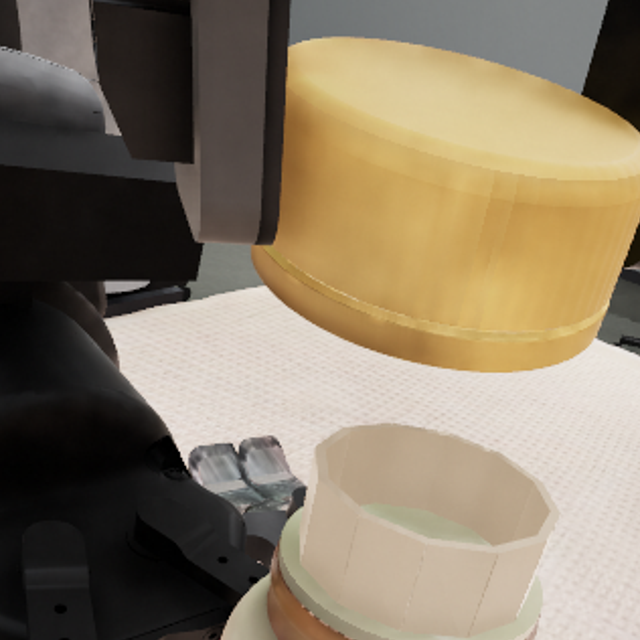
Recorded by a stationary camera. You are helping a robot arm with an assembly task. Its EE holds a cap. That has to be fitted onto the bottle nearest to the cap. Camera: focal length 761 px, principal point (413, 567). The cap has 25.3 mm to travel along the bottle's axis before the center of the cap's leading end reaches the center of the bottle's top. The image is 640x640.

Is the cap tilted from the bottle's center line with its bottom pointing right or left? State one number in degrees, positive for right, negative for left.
+1
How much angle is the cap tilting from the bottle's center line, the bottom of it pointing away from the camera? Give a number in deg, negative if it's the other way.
+11
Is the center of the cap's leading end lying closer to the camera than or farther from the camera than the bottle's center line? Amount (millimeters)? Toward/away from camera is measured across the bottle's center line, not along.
closer, 2.2 mm
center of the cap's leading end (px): (429, 276)
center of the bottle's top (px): (439, 479)
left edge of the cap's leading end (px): (259, 230)
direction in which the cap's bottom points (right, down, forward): [-0.20, 0.69, 0.69]
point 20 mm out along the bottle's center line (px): (483, 335)
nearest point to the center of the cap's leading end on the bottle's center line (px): (496, 292)
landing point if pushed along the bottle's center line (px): (380, 470)
